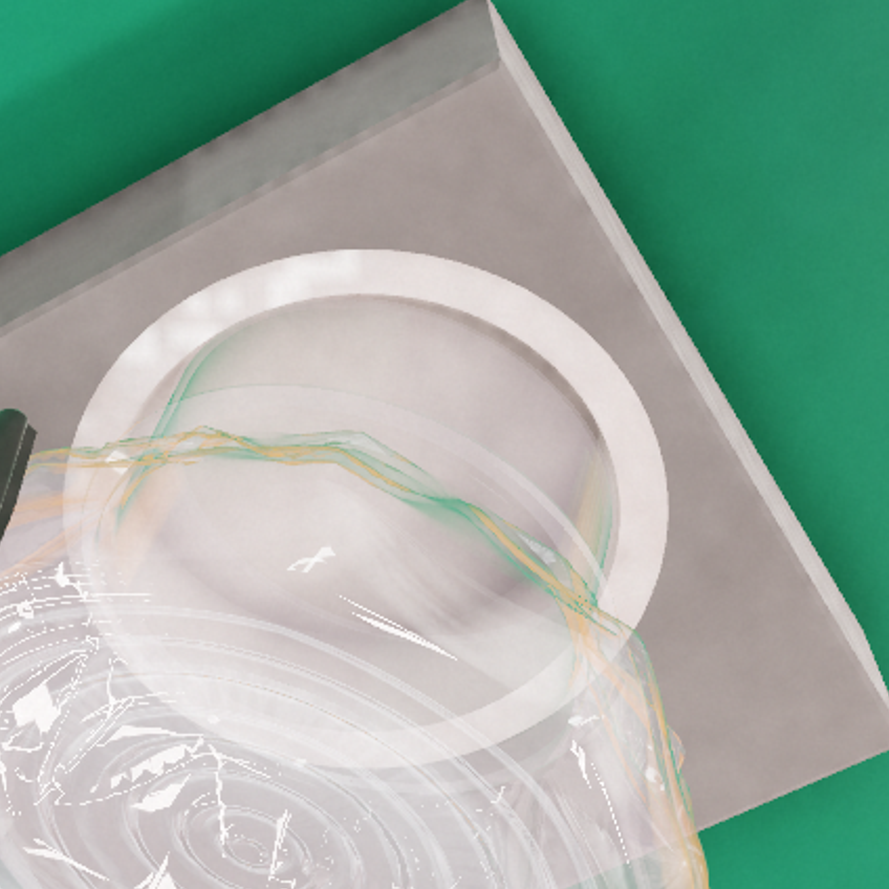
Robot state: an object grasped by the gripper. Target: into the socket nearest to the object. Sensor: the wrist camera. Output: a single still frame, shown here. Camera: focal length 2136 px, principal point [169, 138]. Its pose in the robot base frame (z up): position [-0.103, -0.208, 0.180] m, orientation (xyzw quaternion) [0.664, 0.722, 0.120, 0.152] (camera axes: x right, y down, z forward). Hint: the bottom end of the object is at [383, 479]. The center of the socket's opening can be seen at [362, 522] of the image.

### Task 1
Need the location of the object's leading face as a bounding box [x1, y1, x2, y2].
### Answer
[165, 296, 616, 643]
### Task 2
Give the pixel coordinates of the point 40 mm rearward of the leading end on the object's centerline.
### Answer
[255, 837]
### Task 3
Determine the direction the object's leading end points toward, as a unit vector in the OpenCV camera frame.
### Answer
[0.32, -0.56, 0.77]
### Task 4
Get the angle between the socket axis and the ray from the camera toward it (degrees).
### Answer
32°
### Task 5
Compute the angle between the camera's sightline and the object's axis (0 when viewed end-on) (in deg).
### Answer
46°
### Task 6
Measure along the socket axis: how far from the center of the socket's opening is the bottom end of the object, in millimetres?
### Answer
9.5 mm
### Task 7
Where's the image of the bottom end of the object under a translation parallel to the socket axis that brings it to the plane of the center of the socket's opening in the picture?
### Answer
[380, 426]
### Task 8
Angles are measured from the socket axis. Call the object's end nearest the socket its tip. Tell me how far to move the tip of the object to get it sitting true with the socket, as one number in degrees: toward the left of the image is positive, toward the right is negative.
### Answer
16°
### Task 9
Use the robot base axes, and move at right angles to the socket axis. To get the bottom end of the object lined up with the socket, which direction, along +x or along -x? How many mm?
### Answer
+x, 10.7 mm
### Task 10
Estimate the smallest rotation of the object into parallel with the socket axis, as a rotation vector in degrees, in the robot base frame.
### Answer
[-14, -14, 0]
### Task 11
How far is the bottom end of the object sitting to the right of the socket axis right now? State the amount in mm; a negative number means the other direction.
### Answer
2.2
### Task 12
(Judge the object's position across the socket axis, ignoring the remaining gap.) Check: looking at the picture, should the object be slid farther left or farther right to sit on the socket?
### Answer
Farther left
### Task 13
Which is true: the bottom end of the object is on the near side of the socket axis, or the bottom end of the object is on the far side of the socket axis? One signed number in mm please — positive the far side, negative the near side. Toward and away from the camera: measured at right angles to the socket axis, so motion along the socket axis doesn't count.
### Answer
-10.4
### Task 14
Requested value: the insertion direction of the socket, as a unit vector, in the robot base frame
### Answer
[0.00, 0.00, -1.00]
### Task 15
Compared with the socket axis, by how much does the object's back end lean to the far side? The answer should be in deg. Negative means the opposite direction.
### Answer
12
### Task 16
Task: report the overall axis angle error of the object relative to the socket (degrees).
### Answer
20°
